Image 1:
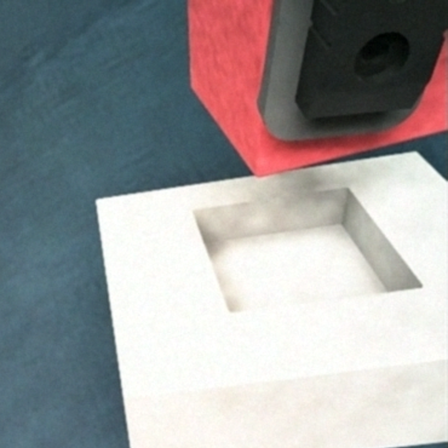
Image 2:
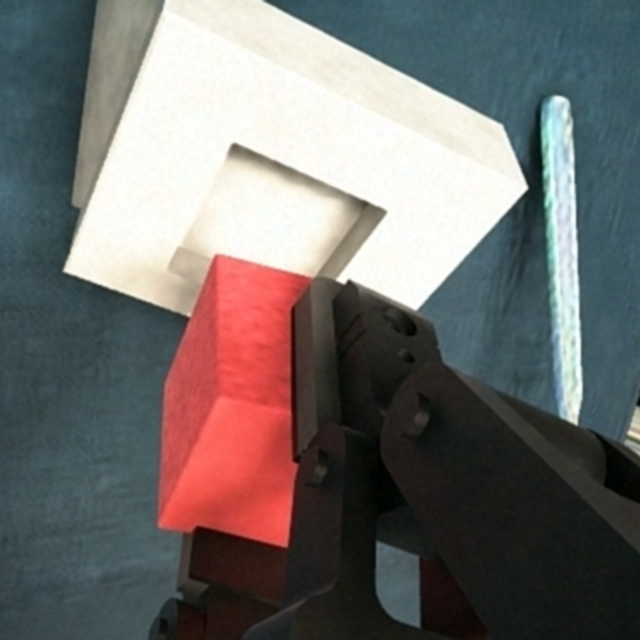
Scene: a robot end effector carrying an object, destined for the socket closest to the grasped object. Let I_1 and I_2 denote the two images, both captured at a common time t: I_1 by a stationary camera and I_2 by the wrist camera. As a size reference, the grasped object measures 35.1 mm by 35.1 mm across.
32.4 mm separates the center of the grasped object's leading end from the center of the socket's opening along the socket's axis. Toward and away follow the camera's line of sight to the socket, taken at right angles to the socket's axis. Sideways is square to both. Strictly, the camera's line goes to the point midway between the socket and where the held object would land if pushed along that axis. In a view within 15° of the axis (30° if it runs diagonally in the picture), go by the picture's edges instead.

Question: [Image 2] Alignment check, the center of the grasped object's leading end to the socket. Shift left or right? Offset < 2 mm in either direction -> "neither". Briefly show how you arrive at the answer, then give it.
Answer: Leading end at (273, 342), socket at (272, 242)
Gap along the axis ≈ 32.4 mm
Pushed straight in, it lands at (272, 241)
Its miss has a component of 0.5 px right
Scale that way ≈ 4.41 px/mm
Offset = 0.5 / 4.41 = 0.1 mm
=> neither
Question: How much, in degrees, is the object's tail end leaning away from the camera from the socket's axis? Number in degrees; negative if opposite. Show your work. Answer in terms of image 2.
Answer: If it were straight, the object would be seen about 45° from end-on
It's seen about 43° from end-on
Its tail end leans 45 - 43 = 2° closer to the camera, so its leading end points farther from the camera
=> -2
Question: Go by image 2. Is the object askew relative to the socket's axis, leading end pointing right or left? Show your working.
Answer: Leading end at (273, 342)
30 mm back along its center line: (284, 463)
If it were straight, that would be at (273, 468)
The difference has a component of 11.3 px right
At about 5.91 px/mm, that's 11.3 / 5.91 = 1.9 mm
Its tail end leans asin(1.9 / 30) = 4° that way, so its leading end points left
=> left
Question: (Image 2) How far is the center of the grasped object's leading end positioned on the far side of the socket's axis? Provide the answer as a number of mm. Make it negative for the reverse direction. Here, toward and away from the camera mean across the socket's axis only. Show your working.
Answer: Image 2: leading end at (273, 342), socket at (272, 242)
Image 1: leading end at (312, 105), socket at (294, 244)
Let g be the gap along the axis, d the offset away from image 2's camera, and s the offset to the right in image 2
s ≈ 0.1 mm
In image 2 it looks 19.5 mm out along the axis: 0.61 g + 0.79 d = 19.5
In image 1 it looks 0.2 mm across the axis (right is positive): -0.76 d - 0.65 s = 0.2
Solving: g = 32.4 mm, d = -0.3 mm
=> -0.3
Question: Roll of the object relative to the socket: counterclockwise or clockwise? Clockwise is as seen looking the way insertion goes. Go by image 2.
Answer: counterclockwise
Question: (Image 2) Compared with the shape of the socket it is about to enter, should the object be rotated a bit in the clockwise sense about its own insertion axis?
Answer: Yes
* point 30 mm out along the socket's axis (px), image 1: (309, 116)
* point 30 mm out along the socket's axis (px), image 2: (272, 335)
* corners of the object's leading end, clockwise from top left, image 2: (215, 250), (394, 297), (318, 416), (163, 383)
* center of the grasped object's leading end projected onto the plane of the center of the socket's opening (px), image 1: (294, 244)
